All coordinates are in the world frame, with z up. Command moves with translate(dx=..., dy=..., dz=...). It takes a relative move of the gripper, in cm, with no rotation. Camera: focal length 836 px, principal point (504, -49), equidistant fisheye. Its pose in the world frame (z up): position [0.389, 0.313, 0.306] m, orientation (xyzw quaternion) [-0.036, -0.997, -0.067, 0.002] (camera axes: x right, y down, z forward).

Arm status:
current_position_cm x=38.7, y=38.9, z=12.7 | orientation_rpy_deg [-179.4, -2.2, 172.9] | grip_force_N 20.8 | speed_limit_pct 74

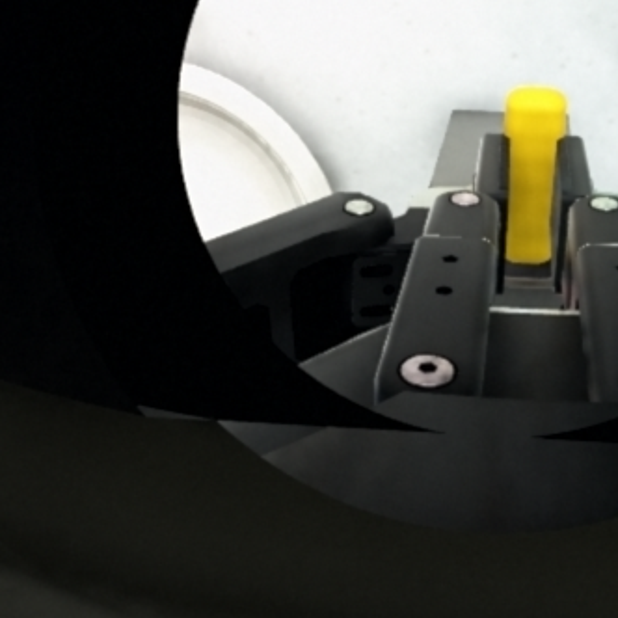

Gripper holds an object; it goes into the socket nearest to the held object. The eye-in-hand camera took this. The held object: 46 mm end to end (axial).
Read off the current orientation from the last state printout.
[-179.4, -2.2, 172.9]
